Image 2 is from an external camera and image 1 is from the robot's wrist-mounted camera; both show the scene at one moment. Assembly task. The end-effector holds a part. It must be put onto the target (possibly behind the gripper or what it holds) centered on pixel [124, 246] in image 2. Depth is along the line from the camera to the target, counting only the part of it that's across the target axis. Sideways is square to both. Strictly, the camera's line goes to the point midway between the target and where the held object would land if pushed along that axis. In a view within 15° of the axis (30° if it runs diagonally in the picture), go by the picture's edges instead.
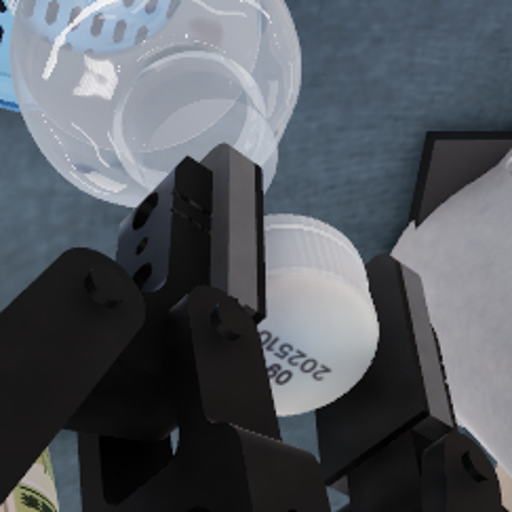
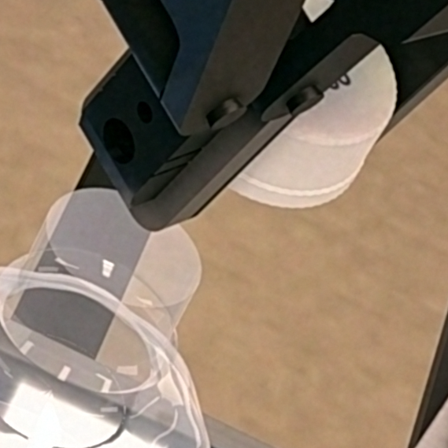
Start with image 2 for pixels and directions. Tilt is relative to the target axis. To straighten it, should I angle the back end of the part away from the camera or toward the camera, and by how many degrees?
Away from the camera, 9 degrees

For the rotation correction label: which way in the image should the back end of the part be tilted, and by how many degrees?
Left, 3°

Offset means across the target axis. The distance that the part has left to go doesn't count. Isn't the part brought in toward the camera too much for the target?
No

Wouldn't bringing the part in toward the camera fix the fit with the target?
Yes

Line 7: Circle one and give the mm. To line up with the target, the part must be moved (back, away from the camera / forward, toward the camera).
Forward, toward the camera, 5.0 mm

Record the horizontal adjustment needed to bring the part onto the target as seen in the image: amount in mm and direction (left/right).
9.8 mm left
